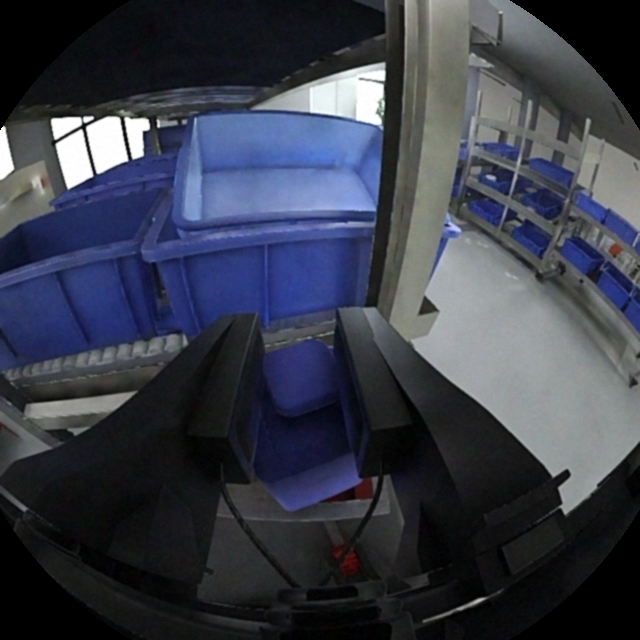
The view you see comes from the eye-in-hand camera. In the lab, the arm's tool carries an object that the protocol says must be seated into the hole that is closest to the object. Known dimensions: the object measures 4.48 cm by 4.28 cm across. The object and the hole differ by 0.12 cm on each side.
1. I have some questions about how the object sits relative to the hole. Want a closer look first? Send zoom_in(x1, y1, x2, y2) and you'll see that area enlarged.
zoom_in(200, 290, 430, 520)
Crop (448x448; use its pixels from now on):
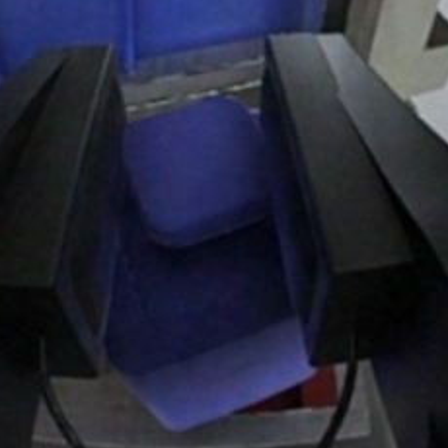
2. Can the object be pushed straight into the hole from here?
No. Swing the object's tail end 5° down in the image, pivoting on its leading end. Roll it 21° clockwise, as seen from its tail end. Shift the object 9.6 mm right and 1.3 mm up in the image. Then slide it straight in.
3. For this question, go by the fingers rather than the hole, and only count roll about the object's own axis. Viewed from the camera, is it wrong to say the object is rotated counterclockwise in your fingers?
No
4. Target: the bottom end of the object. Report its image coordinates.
(215, 341)
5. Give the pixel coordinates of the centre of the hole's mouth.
(249, 339)
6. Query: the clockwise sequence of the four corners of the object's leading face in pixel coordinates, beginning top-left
(118, 304), (255, 254), (321, 372), (168, 435)
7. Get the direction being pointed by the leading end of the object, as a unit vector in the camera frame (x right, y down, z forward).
[0.00, 0.76, 0.64]
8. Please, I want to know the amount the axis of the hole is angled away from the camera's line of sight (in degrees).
12
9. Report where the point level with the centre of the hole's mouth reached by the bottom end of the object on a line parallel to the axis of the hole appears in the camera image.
(216, 344)
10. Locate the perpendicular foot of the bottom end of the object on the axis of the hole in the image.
(249, 336)
